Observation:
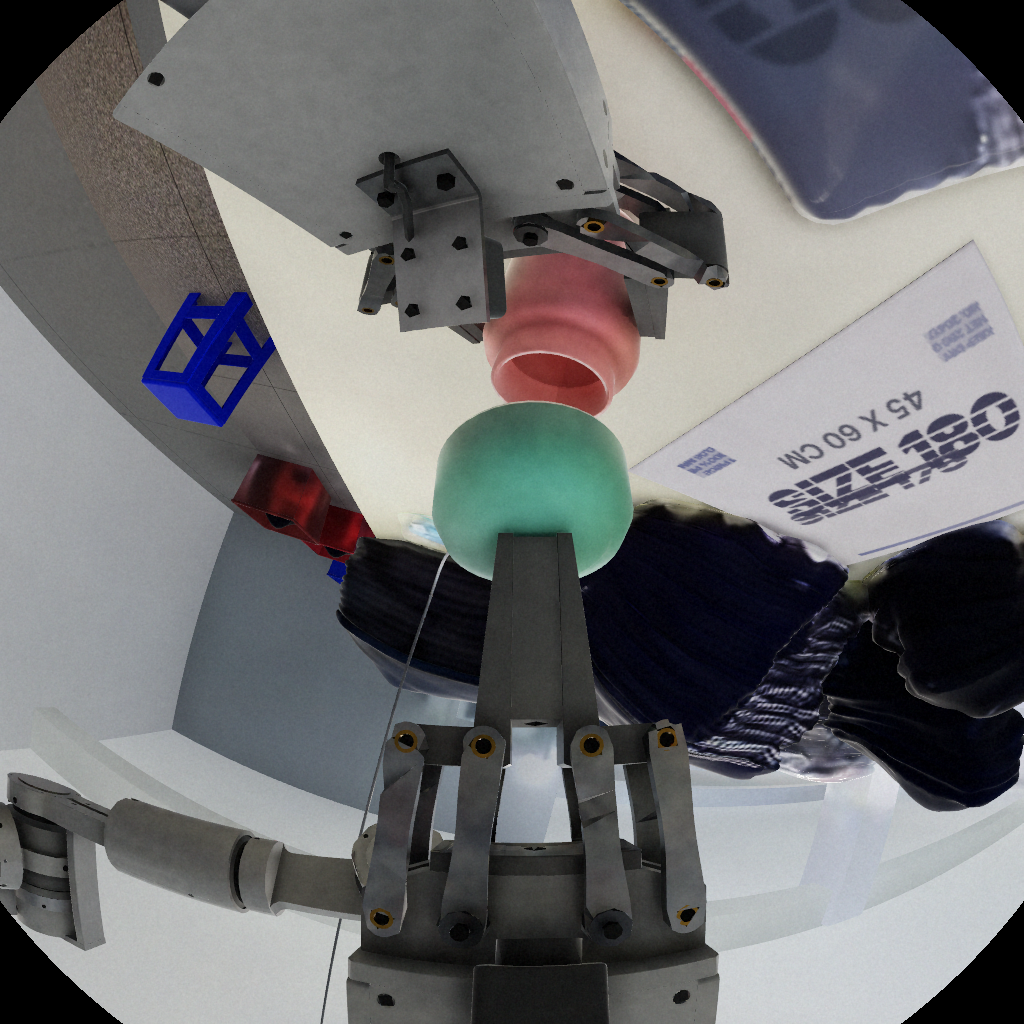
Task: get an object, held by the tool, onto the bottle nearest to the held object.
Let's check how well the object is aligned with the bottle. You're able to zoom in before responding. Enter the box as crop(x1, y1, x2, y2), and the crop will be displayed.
crop(380, 230, 700, 550)
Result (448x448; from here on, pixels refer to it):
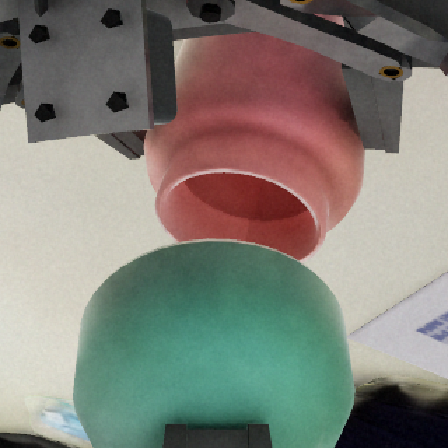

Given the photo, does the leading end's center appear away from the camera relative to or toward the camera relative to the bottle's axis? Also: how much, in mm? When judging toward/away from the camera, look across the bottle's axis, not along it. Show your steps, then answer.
Leading end at [212, 336], bottle at [239, 224]
Gap along the axis ≈ 47.1 mm
Pushed straight on, it lands at [242, 208]
Its miss has a component of 16.5 px toward the camera
Scale that way ≈ 1.86 px/mm
Offset = 16.5 / 1.86 = 8.9 mm
=> toward, 8.9 mm

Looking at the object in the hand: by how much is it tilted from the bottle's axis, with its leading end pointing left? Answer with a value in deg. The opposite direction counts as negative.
10

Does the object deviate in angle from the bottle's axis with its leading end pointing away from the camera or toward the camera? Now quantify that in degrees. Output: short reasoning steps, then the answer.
If it were straight, the object would be seen about 64° from end-on
It's seen about 46° from end-on
Its back end leans 64 - 46 = 18° toward the camera, so its leading end points away from the camera
=> away, 18°

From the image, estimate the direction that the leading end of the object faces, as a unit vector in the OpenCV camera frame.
[0.02, -0.78, 0.63]
